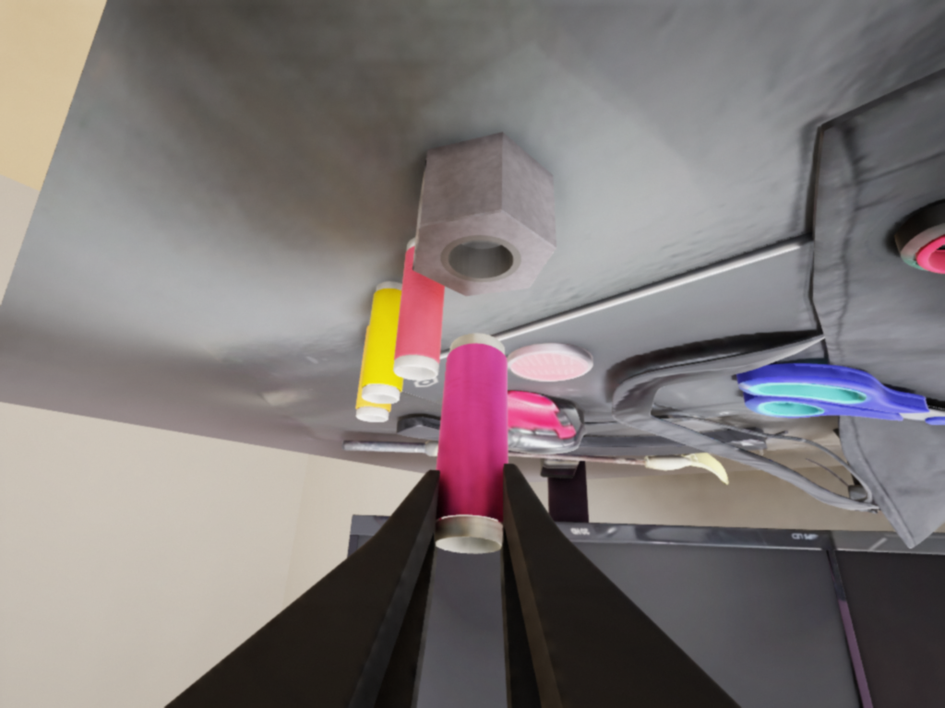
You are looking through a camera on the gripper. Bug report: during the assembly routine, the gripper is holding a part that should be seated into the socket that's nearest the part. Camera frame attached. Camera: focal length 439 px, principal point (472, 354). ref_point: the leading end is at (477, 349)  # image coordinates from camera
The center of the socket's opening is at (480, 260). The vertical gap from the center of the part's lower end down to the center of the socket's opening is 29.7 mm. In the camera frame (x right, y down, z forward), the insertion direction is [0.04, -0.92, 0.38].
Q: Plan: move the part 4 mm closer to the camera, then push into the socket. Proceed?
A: Not yet. Swing the part's rear end 14° farther from the camera, pivoting on its leading end. Then make that move, and push it straight in.
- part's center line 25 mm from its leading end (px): (474, 421)
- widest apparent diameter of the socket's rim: 65 px
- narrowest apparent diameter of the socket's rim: 38 px
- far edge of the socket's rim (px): (480, 278)
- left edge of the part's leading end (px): (450, 348)
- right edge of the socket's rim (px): (513, 261)
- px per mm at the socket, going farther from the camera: 1.8
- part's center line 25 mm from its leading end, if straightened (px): (474, 429)
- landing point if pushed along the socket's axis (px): (480, 268)
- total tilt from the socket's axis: 14°
